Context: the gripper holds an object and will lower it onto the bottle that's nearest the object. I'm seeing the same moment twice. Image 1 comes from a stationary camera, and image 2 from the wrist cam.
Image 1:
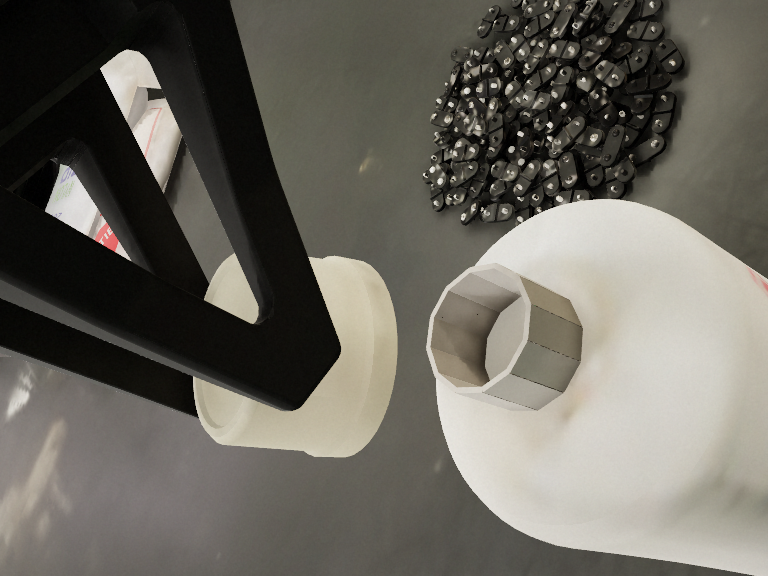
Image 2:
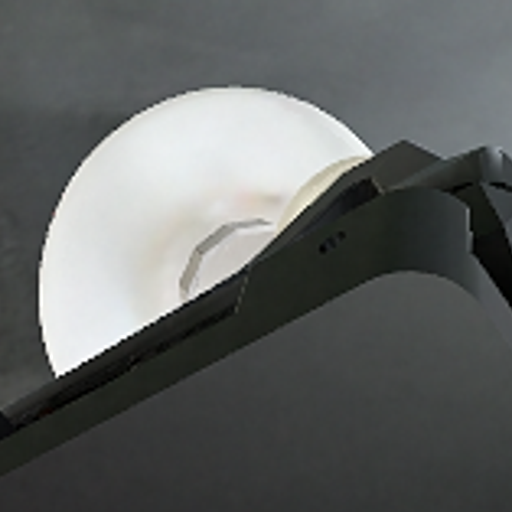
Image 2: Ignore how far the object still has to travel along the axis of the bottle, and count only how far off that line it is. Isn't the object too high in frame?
Yes
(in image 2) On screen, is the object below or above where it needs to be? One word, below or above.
above
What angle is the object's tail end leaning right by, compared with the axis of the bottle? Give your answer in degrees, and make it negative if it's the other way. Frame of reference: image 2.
12
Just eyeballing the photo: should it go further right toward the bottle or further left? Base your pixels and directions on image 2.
It should go further left.
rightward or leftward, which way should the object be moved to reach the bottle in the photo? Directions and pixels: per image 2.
leftward
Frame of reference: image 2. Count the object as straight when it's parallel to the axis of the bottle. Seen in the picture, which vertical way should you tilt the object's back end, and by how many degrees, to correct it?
Up, 4°
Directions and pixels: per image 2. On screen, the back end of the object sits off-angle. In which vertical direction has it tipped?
Down
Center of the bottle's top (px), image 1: (475, 327)
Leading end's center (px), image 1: (346, 357)
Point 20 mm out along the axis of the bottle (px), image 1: (417, 304)
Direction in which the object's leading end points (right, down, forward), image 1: [0.84, 0.15, 0.52]
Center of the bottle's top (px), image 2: (263, 300)
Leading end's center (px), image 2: (365, 263)
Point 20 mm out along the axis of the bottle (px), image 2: (279, 312)
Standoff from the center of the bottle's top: 38.2 mm
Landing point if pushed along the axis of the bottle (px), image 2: (321, 247)
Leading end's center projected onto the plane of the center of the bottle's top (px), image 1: (470, 396)
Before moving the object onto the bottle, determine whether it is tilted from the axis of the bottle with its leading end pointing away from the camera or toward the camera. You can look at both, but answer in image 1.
Toward
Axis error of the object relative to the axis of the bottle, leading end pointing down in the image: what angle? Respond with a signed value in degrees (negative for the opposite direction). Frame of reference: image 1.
-10
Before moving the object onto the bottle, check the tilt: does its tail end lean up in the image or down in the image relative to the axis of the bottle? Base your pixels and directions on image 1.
Down
